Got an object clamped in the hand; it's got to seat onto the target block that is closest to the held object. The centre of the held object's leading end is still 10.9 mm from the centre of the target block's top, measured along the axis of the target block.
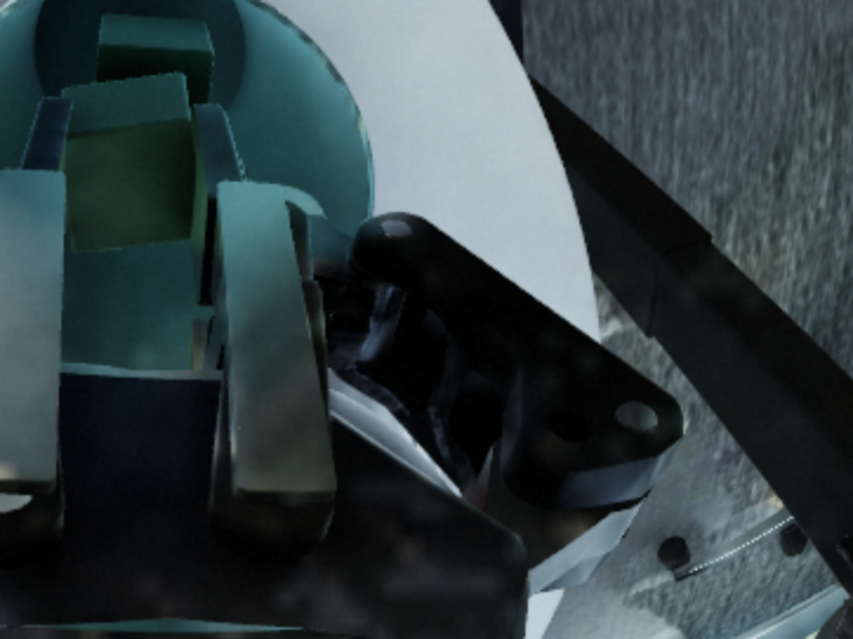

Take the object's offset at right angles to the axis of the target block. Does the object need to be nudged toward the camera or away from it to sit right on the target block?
Toward it

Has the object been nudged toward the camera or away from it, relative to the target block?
Away from it

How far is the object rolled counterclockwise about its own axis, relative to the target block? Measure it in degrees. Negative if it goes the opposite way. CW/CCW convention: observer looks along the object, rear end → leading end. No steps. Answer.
13

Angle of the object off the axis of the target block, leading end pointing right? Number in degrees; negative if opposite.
0

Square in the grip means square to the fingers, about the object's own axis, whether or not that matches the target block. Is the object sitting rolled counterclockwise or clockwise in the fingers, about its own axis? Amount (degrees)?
12 degrees counterclockwise
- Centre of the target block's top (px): [151, 103]
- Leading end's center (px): [130, 134]
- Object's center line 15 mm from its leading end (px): [130, 165]
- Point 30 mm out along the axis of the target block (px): [154, 161]
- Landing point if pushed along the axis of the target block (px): [131, 114]
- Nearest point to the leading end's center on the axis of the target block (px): [152, 122]
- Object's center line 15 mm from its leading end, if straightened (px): [130, 165]
